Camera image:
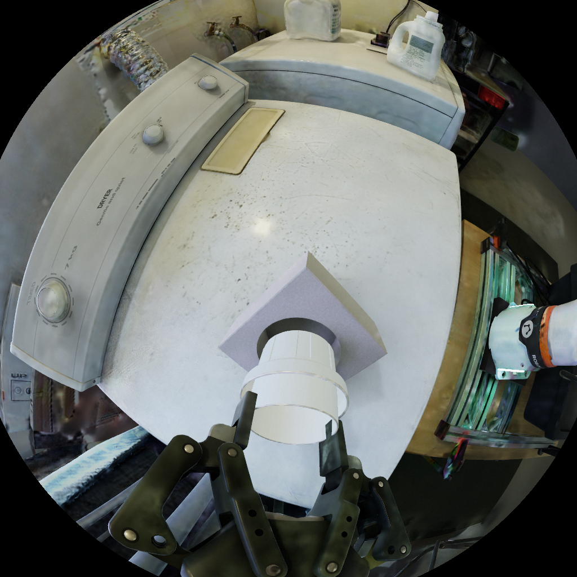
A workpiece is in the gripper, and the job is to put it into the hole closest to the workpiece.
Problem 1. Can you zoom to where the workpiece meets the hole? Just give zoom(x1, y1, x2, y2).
zoom(190, 280, 400, 490)
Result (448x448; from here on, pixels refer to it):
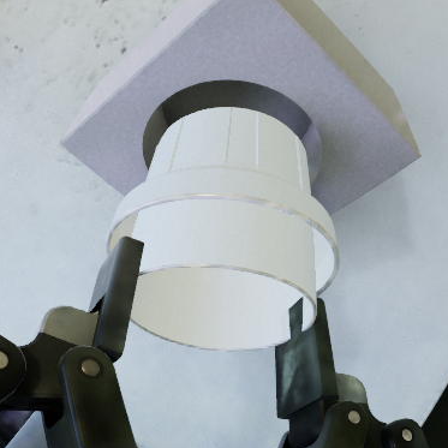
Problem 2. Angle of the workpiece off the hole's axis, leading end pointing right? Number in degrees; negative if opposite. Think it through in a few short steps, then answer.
Leading end at (231, 163)
50 mm back along its center line: (219, 274)
If it were straight, that would be at (217, 266)
The difference has a component of 3.7 px right
At about 3.3 px/mm, that's 3.7 / 3.3 = 1.1 mm
Its tail end leans asin(1.1 / 50) = 1° that way, so its leading end points left
=> -1
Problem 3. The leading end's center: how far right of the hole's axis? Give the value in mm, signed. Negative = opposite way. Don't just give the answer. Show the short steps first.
Leading end at (231, 163), hole at (231, 158)
Gap along the axis ≈ 7.8 mm
Pushed straight in, it lands at (232, 151)
Its miss has a component of 0.8 px right
Scale that way ≈ 2.51 px/mm
Offset = 0.8 / 2.51 = 0.3 mm
=> 0.3
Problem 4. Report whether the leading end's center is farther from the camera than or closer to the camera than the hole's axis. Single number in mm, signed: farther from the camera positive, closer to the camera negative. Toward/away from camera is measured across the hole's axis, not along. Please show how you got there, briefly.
Leading end at (231, 163), hole at (231, 158)
Gap along the axis ≈ 7.8 mm
Pushed straight in, it lands at (232, 151)
Its miss has a component of 6.8 px closer to the camera
Scale that way ≈ 1.93 px/mm
Offset = 6.8 / 1.93 = 3.5 mm
=> -3.5
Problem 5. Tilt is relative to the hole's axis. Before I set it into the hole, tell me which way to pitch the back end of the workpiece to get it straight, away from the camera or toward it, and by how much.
Toward the camera by 5°
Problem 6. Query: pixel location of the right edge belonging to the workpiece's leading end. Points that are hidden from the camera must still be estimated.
(305, 170)
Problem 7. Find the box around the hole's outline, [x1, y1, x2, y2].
[142, 79, 321, 219]
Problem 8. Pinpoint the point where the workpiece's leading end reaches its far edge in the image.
(224, 210)
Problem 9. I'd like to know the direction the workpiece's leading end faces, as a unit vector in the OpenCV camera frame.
[0.10, -0.46, 0.88]
